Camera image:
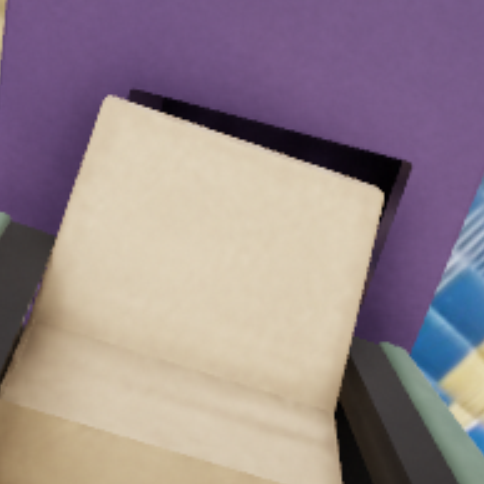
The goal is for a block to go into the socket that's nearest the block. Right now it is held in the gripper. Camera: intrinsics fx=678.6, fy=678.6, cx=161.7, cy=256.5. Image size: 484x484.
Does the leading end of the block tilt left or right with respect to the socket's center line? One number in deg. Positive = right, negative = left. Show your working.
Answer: Leading end at [197, 268]
30 mm back along its center line: [200, 352]
If it were straight, that would be at [140, 345]
The difference has a component of 57.4 px right
At about 7.05 px/mm, that's 57.4 / 7.05 = 8.1 mm
Its tail end leans asin(8.1 / 30) = 16° that way, so its leading end points left
=> -16
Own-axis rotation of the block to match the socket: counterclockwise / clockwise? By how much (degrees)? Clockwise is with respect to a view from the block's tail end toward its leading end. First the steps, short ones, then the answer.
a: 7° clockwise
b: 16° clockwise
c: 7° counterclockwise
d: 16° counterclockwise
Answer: Across its leading end, its midline runs from [67, 226] to [322, 309]
Matched to the socket, that would run from [63, 241] to [328, 295]
So it's rolled about 7° clockwise
=> c
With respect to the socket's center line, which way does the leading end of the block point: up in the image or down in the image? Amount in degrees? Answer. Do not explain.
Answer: Up, 1°
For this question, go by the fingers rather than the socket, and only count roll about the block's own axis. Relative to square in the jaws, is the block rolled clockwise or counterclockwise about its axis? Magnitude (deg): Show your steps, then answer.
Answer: Across its leading end, its midline runs from [67, 226] to [322, 309]
Square in the fingers, that would run from [68, 223] to [320, 312]
So it's rolled about 2° counterclockwise
=> Counterclockwise, 2°
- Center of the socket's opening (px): [230, 255]
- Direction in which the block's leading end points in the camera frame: [0.03, -0.37, 0.93]
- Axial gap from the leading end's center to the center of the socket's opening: 9.9 mm
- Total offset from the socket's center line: 4.0 mm
